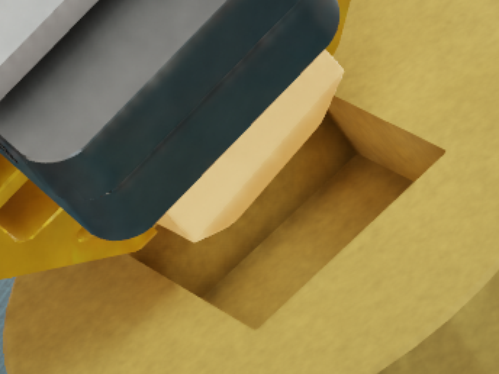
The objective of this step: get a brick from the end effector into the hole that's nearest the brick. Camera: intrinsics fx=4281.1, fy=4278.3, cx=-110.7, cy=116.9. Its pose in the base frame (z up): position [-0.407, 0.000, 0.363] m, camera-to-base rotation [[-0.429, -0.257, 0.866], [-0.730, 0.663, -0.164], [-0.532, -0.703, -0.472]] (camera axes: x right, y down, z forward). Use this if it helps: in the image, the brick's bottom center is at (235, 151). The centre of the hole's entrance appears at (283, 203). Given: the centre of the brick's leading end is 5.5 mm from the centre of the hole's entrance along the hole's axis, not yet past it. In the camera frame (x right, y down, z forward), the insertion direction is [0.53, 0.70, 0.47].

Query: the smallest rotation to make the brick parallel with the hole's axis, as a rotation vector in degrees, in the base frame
[7, -2, 0]

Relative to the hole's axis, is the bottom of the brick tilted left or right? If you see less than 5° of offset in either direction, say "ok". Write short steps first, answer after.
Bottom at (235, 151)
10 mm back along its center line: (193, 107)
If it were straight, that would be at (200, 102)
The difference has a component of 8.8 px left
At about 7.05 px/mm, that's 8.8 / 7.05 = 1.2 mm
Its upper end leans asin(1.2 / 10) = 7° that way, so its bottom points right
Answer: Right

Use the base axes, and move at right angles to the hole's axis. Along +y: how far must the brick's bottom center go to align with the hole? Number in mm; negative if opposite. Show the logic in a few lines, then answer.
Move right ≈ 1.4 mm, along [-0.26, -0.97, 0.00]
Move farther from the camera ≈ -10.0 mm, along [0.97, -0.26, 0.00]
y: 1.4 × -0.97 + -10.0 × -0.26 = 1.2 mm
Answer: 1.2

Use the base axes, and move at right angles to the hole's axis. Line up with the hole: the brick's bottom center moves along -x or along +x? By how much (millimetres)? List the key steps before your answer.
Move right ≈ 1.4 mm, along [-0.26, -0.97, 0.00]
Move farther from the camera ≈ -10.0 mm, along [0.97, -0.26, 0.00]
x: 1.4 × -0.26 + -10.0 × 0.97 = -10.1 mm
Answer: -x, 10.1 mm

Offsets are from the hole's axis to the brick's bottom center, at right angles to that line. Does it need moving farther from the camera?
No.

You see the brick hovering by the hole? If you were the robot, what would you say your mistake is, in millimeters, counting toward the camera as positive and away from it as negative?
-10.0 mm

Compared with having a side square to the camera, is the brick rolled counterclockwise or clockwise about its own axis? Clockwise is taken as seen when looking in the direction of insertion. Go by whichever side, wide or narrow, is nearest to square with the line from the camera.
Counterclockwise

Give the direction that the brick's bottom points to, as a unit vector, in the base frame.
[-0.04, -0.12, -0.99]

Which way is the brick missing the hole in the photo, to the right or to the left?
It's missing it to the left.

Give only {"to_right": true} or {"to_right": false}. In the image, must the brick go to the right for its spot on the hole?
{"to_right": true}

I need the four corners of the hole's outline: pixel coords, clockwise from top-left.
(126, 253), (309, 83), (447, 150), (255, 330)

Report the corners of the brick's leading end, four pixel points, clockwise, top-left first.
(251, 60), (346, 101), (219, 247), (128, 200)

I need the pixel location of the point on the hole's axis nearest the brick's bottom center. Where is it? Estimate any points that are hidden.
(264, 176)

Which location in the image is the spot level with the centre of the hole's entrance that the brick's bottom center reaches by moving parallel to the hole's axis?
(254, 178)
